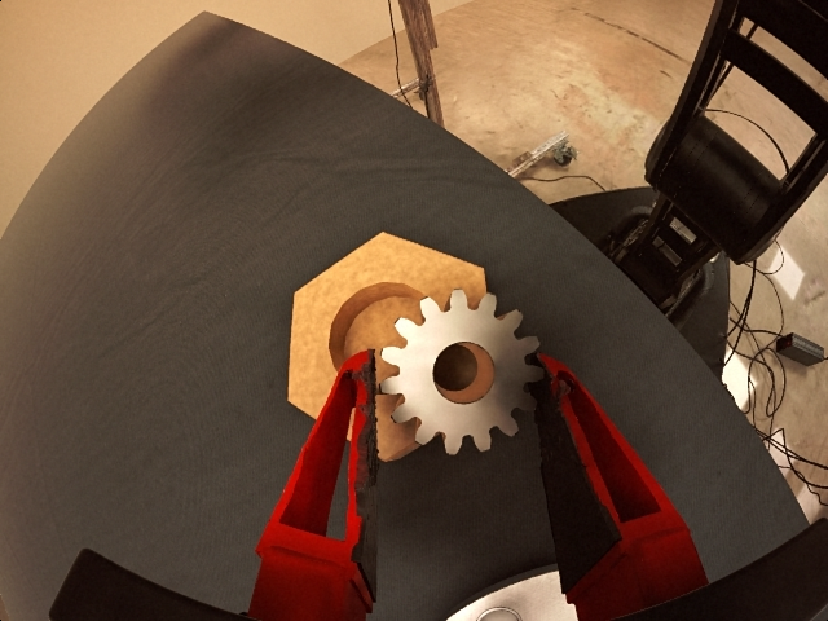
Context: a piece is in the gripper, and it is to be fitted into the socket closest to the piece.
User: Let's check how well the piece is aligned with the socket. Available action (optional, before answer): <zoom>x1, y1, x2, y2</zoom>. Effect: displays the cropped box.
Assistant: <zoom>140, 100, 630, 590</zoom>
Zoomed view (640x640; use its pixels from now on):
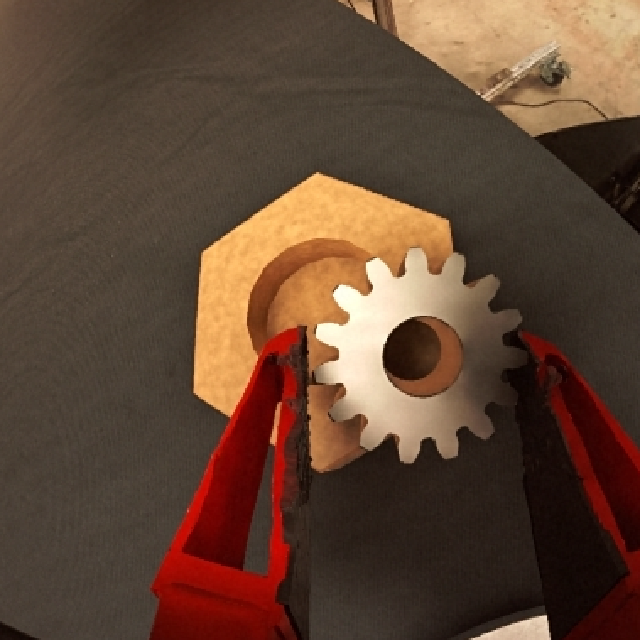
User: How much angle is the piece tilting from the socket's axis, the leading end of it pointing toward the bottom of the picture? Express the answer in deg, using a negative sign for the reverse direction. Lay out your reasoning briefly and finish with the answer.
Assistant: Leading end at [410, 350]
20 mm back along its center line: [419, 355]
If it were straight, that would be at [401, 332]
The difference has a component of 23.1 px toward the bottom of the picture
At about 4.86 px/mm, that's 23.1 / 4.86 = 4.8 mm
Its rear end leans asin(4.8 / 20) = 14° that way, so its leading end points toward the top of the picture
=> -14
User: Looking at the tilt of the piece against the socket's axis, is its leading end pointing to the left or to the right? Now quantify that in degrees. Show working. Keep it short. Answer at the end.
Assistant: Leading end at [410, 350]
20 mm back along its center line: [419, 355]
If it were straight, that would be at [401, 332]
The difference has a component of 17.8 px to the right
At about 4.95 px/mm, that's 17.8 / 4.95 = 3.6 mm
Its rear end leans asin(3.6 / 20) = 10° that way, so its leading end points to the left
=> 10° left
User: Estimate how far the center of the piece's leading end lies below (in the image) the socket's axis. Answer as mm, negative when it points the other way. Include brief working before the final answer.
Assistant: Leading end at [410, 350], socket at [316, 308]
Gap along the axis ≈ 7.9 mm
Pushed straight in, it lands at [413, 355]
Its miss has a component of 51.8 px toward the bottom of the picture
Scale that way ≈ 3.63 px/mm
Offset = 51.8 / 3.63 = 14.3 mm
=> 14.3
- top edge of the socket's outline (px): [319, 237]
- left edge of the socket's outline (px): [246, 312]
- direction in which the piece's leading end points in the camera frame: [0.02, 0.11, 0.99]
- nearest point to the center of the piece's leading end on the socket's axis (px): [308, 300]
